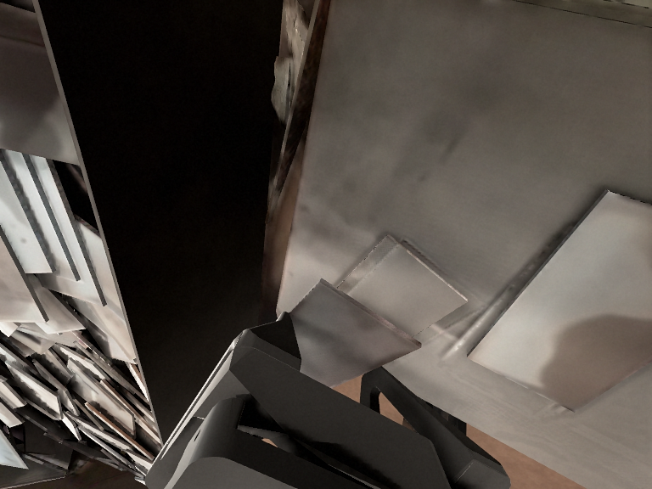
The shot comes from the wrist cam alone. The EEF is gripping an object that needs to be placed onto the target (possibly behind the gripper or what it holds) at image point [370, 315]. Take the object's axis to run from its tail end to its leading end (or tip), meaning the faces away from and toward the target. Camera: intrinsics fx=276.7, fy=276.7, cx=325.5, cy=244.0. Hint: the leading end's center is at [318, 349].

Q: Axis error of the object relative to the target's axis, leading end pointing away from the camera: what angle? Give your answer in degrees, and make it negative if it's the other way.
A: -8
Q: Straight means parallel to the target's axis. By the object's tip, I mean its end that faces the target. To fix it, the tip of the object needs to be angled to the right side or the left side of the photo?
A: It needs to be angled to the right side.
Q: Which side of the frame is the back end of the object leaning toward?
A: Right
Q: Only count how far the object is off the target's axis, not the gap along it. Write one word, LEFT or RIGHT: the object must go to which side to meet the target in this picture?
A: RIGHT
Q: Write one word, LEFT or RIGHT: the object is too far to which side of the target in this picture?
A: LEFT
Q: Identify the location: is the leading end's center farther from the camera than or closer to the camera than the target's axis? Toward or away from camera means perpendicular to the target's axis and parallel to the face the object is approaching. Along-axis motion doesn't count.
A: Farther
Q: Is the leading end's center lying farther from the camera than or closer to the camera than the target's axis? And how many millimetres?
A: Farther, 7.8 mm
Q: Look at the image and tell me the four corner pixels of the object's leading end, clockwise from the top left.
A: [321, 277], [421, 343], [316, 392], [249, 353]
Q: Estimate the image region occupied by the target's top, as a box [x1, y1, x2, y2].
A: [301, 234, 468, 372]
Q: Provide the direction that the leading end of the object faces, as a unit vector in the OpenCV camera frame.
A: [0.30, -0.60, 0.74]
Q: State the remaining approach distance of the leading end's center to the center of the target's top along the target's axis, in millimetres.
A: 40.8 mm
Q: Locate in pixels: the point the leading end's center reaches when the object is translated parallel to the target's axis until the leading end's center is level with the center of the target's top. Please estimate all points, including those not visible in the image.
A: [342, 308]
